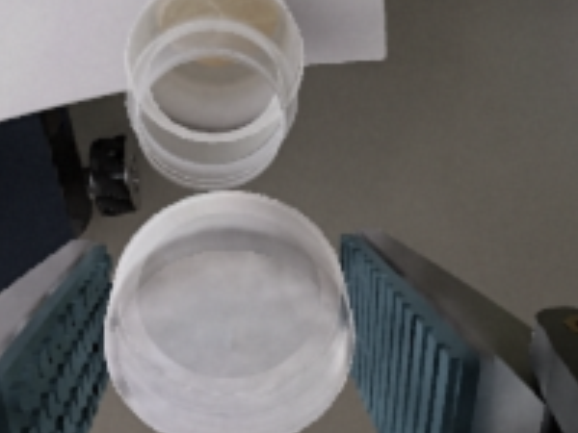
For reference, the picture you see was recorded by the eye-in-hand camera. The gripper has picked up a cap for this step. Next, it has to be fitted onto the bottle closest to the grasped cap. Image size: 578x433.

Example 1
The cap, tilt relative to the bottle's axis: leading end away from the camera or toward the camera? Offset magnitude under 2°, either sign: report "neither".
away

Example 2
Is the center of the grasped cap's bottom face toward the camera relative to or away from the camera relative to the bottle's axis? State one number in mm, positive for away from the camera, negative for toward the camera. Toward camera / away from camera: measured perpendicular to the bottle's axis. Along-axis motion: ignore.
19.2

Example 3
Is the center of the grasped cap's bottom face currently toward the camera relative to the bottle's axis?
no
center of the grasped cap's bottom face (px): (229, 300)
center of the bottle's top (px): (210, 122)
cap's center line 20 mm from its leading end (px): (229, 354)
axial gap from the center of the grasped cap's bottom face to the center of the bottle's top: 41.7 mm
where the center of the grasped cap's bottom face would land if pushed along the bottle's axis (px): (226, 196)
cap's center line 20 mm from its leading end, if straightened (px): (231, 375)
